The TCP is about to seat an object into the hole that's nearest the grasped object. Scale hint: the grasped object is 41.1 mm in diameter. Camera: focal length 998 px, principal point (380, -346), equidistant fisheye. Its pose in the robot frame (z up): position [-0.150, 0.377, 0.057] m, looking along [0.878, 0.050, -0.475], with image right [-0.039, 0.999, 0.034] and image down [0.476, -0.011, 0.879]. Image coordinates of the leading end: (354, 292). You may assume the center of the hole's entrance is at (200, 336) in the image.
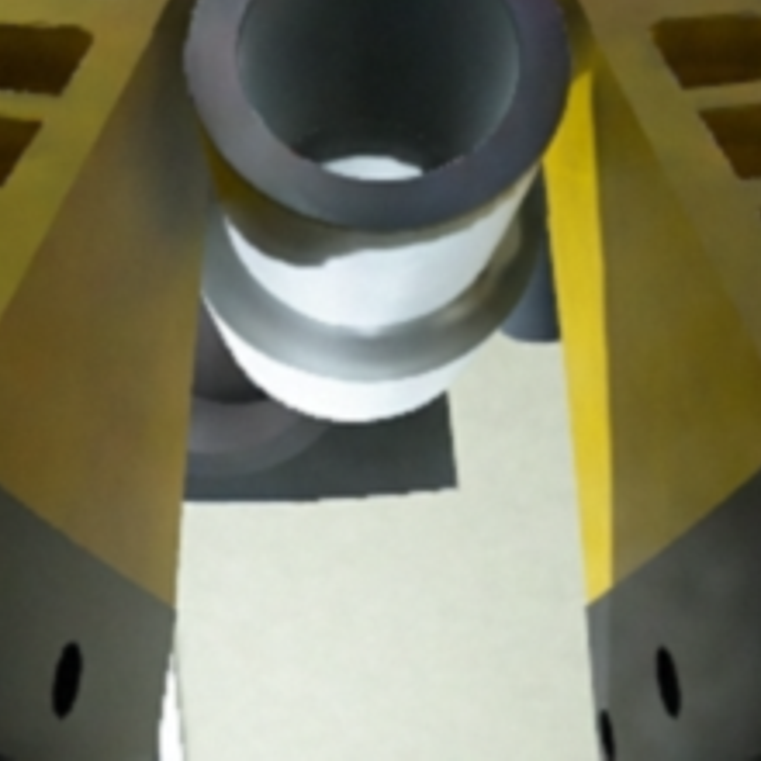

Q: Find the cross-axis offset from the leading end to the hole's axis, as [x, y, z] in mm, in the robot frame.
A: [0.7, -25.0, 9.4]
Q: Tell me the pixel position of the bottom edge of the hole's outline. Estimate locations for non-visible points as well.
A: (200, 452)
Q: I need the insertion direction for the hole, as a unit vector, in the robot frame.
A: [1.00, 0.03, 0.00]
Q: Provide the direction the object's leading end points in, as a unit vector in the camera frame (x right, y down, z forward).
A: [-0.05, 0.76, 0.64]
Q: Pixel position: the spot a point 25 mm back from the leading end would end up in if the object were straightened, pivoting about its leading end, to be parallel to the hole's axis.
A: (351, 319)
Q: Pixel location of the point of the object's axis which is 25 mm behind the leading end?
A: (358, 250)
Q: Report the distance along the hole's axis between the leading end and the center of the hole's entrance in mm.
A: Unclear from nearly end-on: probably 1 to 20 mm. A look from the side would settle it.
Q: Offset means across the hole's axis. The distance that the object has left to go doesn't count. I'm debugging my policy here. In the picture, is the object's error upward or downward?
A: Upward
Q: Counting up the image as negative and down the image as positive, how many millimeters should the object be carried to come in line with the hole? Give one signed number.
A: +10.3 mm
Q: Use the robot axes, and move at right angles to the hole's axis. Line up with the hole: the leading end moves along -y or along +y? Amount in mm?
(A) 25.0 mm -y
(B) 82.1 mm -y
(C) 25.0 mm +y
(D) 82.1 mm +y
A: A
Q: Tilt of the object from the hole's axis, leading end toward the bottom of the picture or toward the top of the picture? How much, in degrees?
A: 22° down
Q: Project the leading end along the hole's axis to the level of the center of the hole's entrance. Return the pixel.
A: (355, 283)
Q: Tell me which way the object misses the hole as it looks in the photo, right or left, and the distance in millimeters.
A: Right, 24.7 millimeters
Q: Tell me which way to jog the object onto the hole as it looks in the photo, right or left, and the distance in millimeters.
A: Left, 24.7 millimeters
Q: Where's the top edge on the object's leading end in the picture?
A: (353, 171)
